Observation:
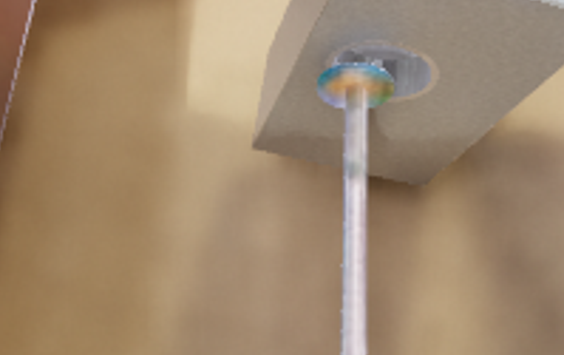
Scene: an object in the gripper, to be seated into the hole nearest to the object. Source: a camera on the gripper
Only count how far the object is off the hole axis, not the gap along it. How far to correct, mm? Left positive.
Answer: -6 mm

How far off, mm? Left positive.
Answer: 6 mm

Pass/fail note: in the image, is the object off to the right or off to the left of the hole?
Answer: Off to the left

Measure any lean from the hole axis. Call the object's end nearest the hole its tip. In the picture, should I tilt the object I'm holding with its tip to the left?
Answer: No
